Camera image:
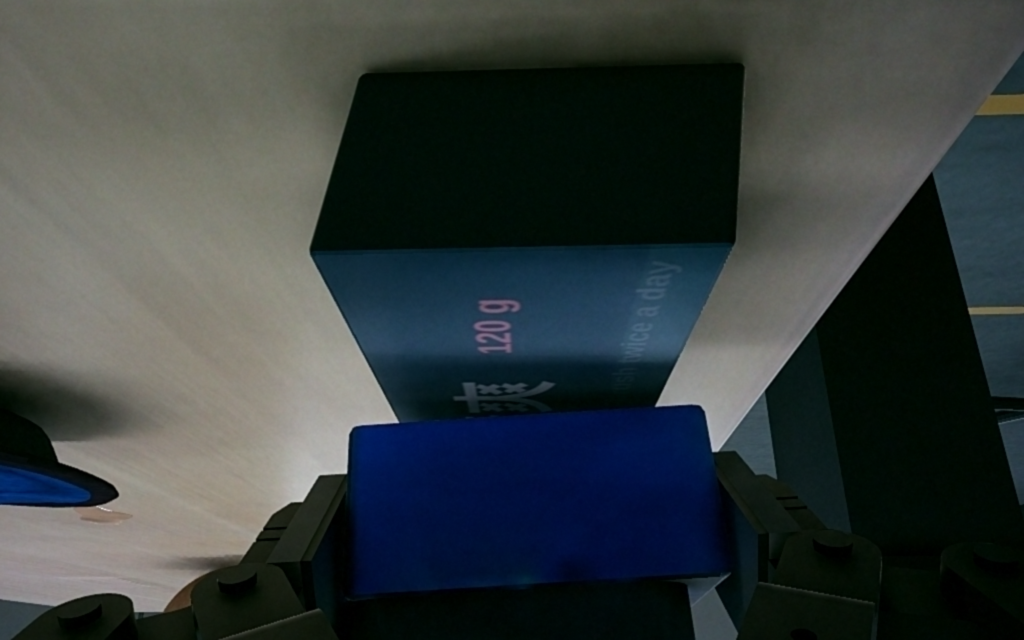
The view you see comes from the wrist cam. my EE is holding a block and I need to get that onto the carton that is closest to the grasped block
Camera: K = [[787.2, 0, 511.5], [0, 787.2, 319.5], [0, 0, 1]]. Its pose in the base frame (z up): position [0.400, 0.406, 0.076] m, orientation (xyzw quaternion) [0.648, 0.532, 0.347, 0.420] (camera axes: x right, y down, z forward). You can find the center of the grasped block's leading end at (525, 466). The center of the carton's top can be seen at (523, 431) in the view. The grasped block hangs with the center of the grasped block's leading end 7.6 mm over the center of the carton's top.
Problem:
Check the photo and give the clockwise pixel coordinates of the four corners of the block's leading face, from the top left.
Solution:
(339, 423), (704, 399), (658, 497), (397, 514)
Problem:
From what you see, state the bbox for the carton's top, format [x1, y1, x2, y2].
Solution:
[301, 243, 741, 504]
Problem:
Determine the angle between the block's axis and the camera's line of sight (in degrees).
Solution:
72.3°
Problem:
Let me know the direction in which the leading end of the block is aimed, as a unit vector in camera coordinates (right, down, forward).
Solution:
[-0.05, -0.88, 0.47]
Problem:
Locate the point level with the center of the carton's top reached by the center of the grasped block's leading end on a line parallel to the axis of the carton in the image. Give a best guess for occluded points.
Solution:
(524, 431)
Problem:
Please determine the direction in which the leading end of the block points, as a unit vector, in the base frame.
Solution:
[0.06, -0.07, -1.00]
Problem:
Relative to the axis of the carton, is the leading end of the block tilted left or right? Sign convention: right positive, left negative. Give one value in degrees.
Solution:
-3.0
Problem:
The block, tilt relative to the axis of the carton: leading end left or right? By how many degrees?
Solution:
Left, 3.0°
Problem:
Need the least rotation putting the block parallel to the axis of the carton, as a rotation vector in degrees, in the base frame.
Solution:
[4, 4, 0]
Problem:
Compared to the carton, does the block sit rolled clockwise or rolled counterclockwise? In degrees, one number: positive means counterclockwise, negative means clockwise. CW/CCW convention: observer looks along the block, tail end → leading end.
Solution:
+0.6
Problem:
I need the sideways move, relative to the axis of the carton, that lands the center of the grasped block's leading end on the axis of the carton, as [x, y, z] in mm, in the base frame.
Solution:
[-0.3, -0.1, 0.0]
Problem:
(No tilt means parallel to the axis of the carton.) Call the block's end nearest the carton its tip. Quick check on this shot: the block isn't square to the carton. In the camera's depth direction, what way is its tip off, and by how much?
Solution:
Away from the camera, 4.3°
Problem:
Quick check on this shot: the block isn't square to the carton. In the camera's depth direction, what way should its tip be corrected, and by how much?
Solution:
Toward the camera, 4.3°
